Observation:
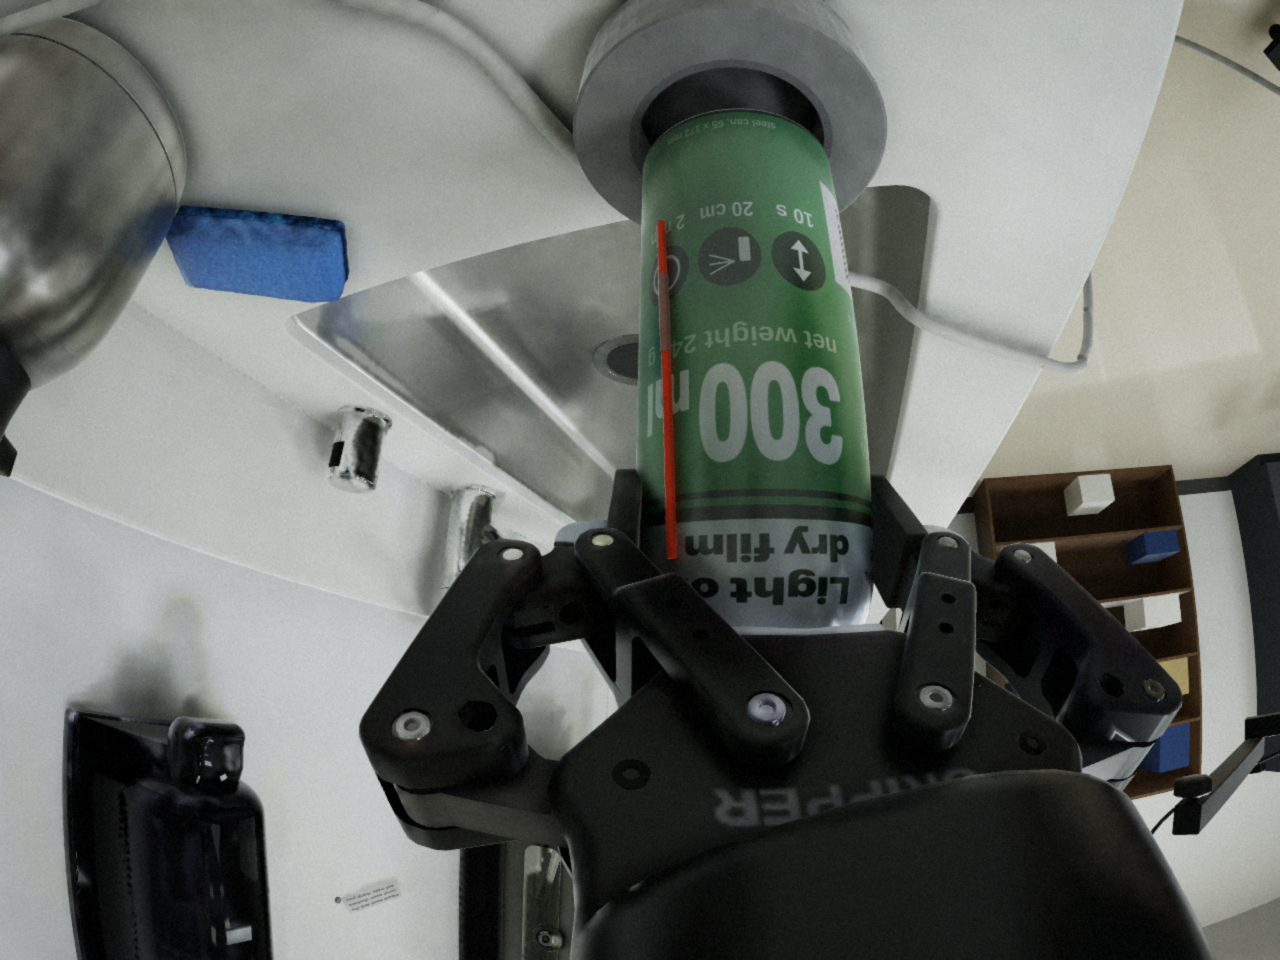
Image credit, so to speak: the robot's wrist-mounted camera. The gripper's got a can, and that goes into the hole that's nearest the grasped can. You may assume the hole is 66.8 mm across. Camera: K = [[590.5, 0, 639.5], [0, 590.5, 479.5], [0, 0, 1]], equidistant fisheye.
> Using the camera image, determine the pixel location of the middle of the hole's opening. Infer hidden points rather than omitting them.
[731, 144]
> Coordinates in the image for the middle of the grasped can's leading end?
[736, 170]
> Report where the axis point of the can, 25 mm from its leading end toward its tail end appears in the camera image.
[740, 224]
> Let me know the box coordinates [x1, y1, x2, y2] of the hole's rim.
[638, 67, 823, 208]
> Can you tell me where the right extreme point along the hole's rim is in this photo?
[824, 141]
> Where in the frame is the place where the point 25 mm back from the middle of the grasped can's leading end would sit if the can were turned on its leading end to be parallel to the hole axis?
[739, 217]
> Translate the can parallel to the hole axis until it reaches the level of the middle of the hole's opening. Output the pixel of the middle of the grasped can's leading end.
[734, 154]
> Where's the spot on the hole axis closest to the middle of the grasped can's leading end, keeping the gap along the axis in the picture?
[733, 160]
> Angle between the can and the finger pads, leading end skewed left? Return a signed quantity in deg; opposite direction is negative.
0
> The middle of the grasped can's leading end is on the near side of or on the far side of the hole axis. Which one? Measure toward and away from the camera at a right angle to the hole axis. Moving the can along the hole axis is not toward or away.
Far side
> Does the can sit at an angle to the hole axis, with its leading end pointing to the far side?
No
